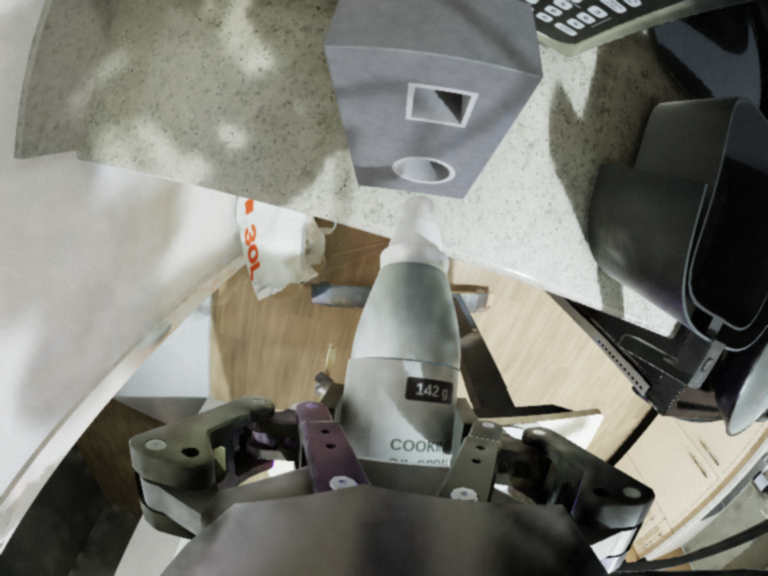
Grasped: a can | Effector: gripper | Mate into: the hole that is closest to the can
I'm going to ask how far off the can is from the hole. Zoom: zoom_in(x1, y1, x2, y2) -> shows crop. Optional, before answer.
zoom_in(260, 90, 550, 380)
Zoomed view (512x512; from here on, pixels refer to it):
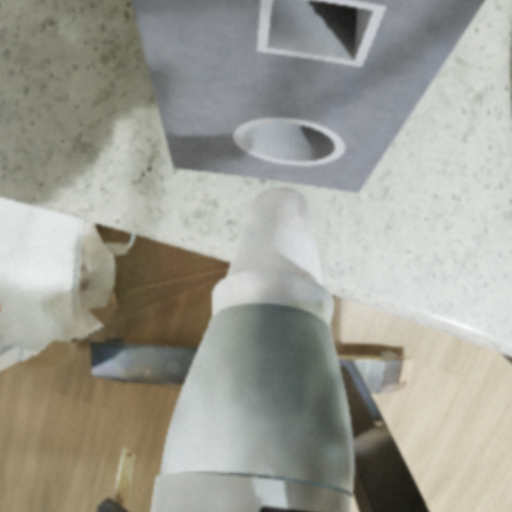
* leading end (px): (282, 198)
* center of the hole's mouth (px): (289, 143)
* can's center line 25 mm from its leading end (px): (276, 263)
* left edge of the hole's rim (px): (242, 138)
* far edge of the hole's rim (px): (287, 160)
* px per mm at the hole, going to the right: 2.8
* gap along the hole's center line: 24.5 mm
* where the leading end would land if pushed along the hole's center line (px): (289, 132)
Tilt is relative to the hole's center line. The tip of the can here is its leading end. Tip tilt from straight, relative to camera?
17° away from the camera.
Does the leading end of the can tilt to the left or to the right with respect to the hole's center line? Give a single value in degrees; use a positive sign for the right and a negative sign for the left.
-1
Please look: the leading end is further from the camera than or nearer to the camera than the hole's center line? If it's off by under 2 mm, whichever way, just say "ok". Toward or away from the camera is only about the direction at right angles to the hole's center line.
nearer
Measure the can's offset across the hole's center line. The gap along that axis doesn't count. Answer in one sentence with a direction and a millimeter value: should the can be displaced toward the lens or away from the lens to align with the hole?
It should be displaced 8.9 mm away from the lens.
